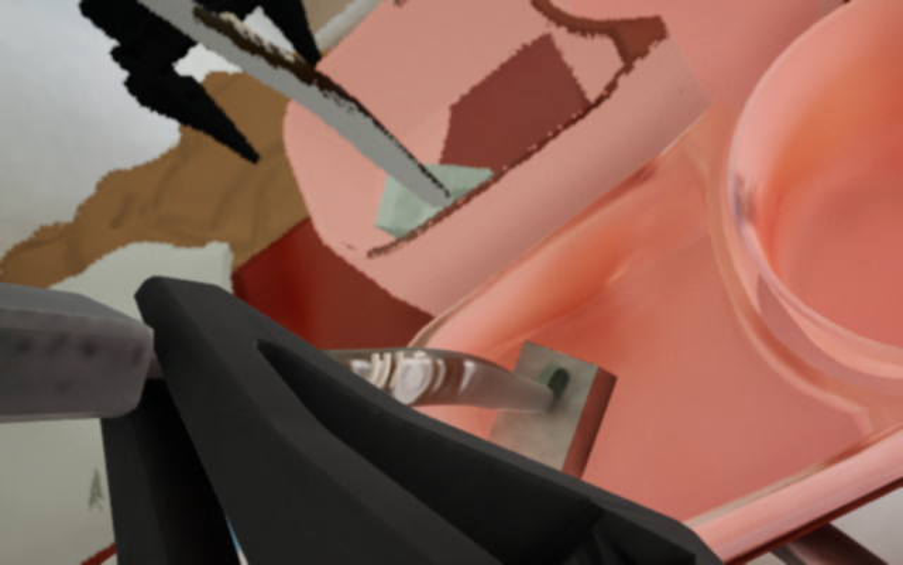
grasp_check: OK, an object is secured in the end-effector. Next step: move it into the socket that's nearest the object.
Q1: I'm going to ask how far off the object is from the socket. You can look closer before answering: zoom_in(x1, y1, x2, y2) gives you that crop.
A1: zoom_in(470, 320, 620, 470)
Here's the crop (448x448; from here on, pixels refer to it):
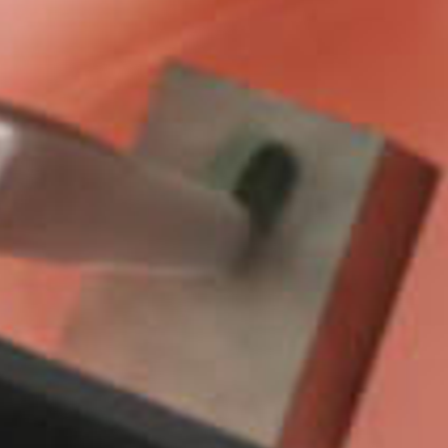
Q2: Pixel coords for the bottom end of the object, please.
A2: (215, 232)
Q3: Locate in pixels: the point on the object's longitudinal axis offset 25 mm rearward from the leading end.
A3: (140, 227)
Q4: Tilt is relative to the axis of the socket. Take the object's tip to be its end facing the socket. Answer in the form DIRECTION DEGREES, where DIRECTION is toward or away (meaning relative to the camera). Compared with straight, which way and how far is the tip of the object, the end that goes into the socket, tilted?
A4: away 3.0
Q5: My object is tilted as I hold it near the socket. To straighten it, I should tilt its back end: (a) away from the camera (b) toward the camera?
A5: a
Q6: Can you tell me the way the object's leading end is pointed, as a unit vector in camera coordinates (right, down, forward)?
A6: [0.39, 0.17, 0.91]
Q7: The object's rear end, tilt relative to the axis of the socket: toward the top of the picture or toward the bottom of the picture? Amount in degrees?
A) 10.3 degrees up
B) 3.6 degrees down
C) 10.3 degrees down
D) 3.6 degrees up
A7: B
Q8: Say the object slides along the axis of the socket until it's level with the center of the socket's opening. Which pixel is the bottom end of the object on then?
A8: (218, 233)
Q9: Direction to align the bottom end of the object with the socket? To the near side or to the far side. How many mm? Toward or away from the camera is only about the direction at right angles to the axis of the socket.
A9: 1.1 mm to the near side
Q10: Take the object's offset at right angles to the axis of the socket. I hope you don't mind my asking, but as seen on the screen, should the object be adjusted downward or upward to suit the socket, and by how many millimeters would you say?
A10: Upward, 6.2 mm
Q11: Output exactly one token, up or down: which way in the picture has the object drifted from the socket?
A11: down
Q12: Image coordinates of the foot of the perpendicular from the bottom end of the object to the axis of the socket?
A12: (244, 178)
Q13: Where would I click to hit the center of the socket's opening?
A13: (248, 180)
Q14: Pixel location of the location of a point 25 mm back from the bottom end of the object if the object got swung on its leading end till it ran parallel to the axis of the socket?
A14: (133, 206)
